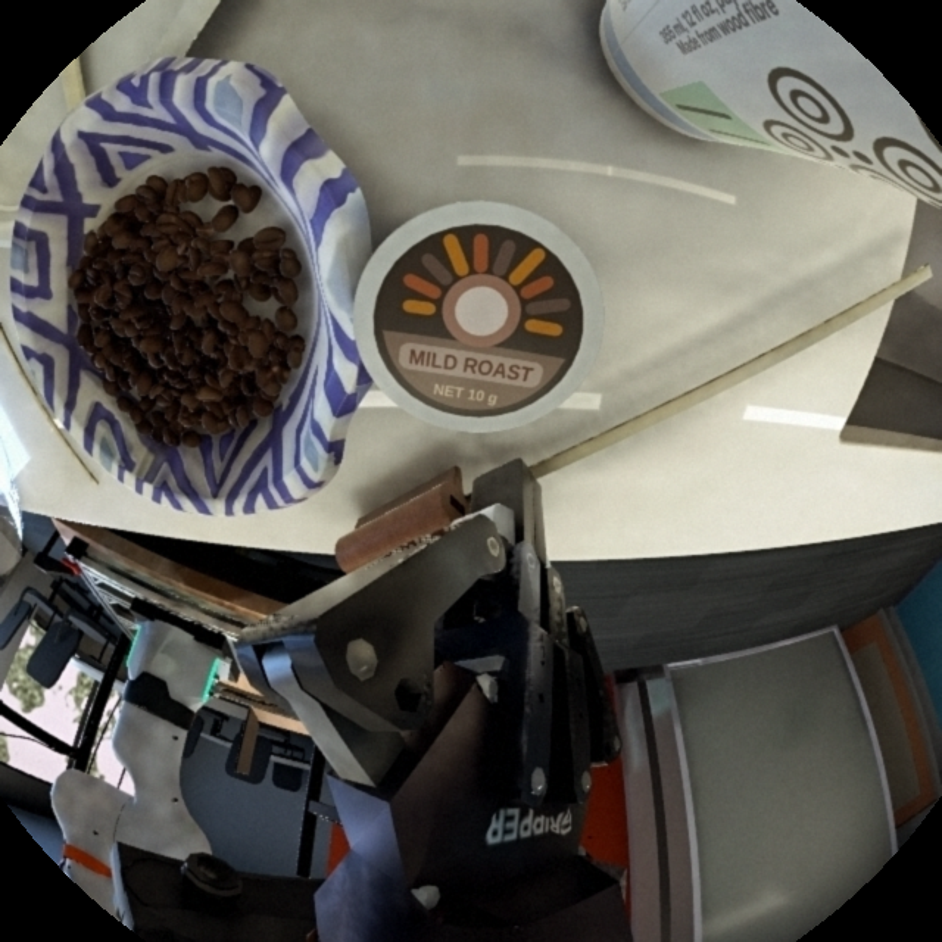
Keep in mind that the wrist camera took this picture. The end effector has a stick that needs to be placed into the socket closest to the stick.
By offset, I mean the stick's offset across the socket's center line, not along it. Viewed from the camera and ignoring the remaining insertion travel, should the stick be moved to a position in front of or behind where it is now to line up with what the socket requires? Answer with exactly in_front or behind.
in_front
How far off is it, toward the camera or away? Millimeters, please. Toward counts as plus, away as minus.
-9 mm
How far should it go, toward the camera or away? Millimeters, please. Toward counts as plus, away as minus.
+9 mm
